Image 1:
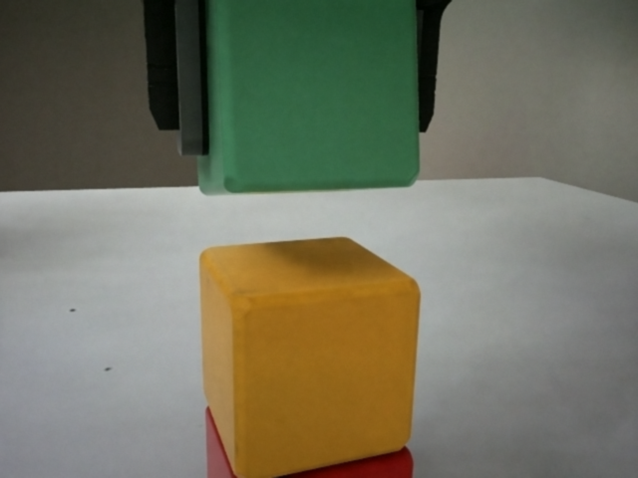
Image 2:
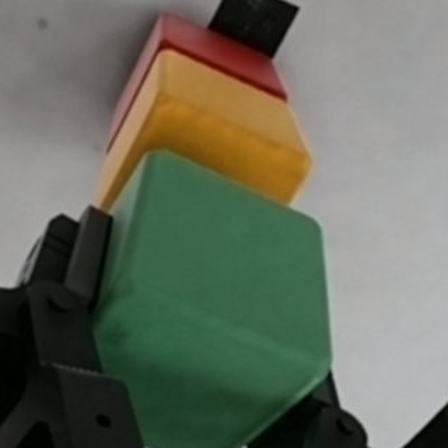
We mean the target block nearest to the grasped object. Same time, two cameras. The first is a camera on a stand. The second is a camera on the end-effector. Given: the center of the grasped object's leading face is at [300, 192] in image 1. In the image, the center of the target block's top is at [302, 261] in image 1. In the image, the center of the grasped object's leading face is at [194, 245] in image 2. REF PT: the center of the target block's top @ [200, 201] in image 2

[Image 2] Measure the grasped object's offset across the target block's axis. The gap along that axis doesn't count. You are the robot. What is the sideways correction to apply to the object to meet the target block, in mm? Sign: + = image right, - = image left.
+2.2 mm
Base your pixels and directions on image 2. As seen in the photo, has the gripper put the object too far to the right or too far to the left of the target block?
It has put it too far to the left.
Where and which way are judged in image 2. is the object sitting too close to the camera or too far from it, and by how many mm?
too far from the camera, 2.9 mm
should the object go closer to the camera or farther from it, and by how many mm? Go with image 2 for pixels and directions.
closer to the camera, 2.9 mm
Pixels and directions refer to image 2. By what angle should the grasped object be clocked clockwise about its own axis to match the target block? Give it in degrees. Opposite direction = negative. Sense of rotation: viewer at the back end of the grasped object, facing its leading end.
-2
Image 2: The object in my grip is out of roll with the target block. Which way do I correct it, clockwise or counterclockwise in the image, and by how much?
Counterclockwise, by 2°.
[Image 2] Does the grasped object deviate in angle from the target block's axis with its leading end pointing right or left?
right
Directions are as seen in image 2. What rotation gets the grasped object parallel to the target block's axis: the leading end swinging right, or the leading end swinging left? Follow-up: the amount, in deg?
left, 6°
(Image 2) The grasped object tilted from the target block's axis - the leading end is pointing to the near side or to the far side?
near side
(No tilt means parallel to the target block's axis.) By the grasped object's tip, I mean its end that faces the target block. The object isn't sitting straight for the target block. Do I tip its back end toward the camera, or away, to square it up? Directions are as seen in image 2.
Toward
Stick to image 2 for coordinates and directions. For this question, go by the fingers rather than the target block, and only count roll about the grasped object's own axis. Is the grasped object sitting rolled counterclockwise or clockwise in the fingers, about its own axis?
counterclockwise
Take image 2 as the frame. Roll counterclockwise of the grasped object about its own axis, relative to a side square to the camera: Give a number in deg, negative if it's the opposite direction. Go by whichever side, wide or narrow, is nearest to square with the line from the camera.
-23
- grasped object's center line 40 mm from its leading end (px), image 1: [294, 38]
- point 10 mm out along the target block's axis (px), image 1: [302, 225]
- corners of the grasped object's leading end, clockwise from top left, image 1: [199, 196], [227, 193], [423, 186], [350, 191]
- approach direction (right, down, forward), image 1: [-0.02, 0.97, 0.26]
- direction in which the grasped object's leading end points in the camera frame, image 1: [0.04, 1.00, 0.07]
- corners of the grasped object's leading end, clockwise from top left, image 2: [153, 139], [324, 219], [227, 330], [73, 264]
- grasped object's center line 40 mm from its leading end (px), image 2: [177, 366]
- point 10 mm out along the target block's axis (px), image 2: [201, 219]
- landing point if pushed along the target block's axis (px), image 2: [192, 211]
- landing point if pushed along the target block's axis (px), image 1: [299, 258]
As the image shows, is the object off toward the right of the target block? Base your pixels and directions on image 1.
No
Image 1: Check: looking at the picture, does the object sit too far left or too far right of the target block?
Too far left
